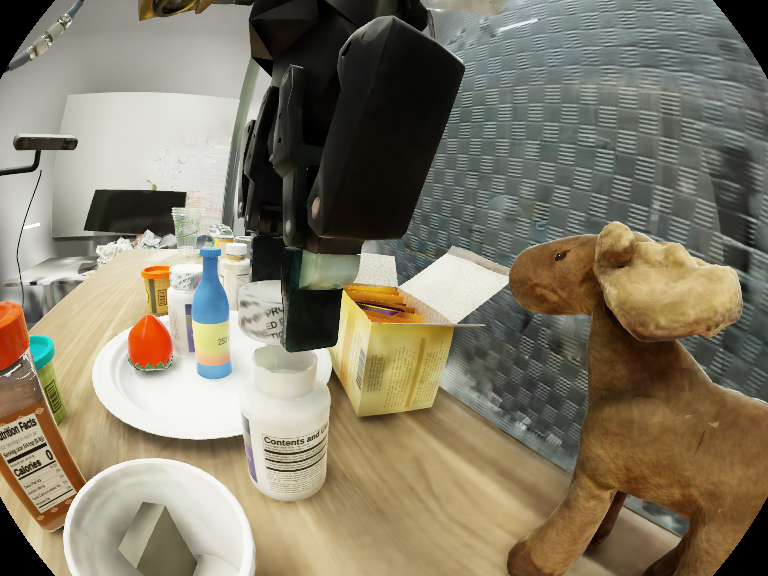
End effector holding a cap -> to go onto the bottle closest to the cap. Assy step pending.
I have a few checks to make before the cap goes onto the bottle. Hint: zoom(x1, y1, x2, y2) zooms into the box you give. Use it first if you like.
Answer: zoom(210, 280, 360, 430)
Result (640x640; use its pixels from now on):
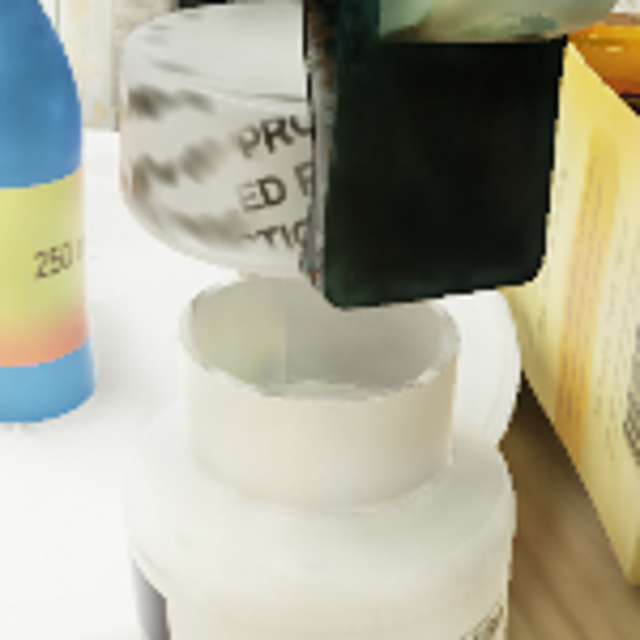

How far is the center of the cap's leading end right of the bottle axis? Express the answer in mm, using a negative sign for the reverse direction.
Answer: -1.9

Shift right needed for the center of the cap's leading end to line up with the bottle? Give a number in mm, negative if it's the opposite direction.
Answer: 1.9

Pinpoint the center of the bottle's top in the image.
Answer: [318, 326]

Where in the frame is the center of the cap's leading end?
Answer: [303, 203]

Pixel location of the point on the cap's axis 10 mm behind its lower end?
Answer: [308, 111]

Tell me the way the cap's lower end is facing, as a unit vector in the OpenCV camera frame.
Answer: [-0.14, 0.97, 0.22]

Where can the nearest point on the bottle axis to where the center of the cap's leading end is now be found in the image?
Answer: [322, 200]
